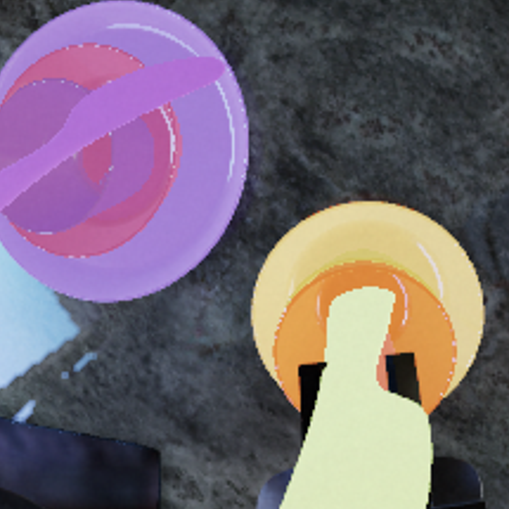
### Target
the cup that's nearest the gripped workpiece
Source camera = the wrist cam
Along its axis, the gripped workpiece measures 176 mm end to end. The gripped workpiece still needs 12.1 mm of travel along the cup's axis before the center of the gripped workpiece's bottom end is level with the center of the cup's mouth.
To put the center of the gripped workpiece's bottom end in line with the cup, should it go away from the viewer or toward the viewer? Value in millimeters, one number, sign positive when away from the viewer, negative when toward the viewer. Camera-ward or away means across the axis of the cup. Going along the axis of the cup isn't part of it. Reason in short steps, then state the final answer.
Leading end at (365, 291), cup at (365, 357)
Gap along the axis ≈ 12.1 mm
Pushed straight in, it lands at (364, 284)
Its miss has a component of 72.3 px toward the viewer
Scale that way ≈ 2.38 px/mm
Offset = 72.3 / 2.38 = 30.4 mm
So: 30.4
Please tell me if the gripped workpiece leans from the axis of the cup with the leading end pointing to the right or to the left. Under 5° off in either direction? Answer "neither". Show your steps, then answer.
Leading end at (365, 291)
50 mm back along its center line: (357, 330)
If it were straight, that would be at (368, 331)
The difference has a component of 10.6 px to the left
At about 3.49 px/mm, that's 10.6 / 3.49 = 3.0 mm
Its back end leans asin(3.0 / 50) = 3° that way, so its leading end points to the right
So: neither
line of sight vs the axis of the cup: 20°
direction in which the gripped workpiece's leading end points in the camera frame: [0.11, -0.34, 0.93]
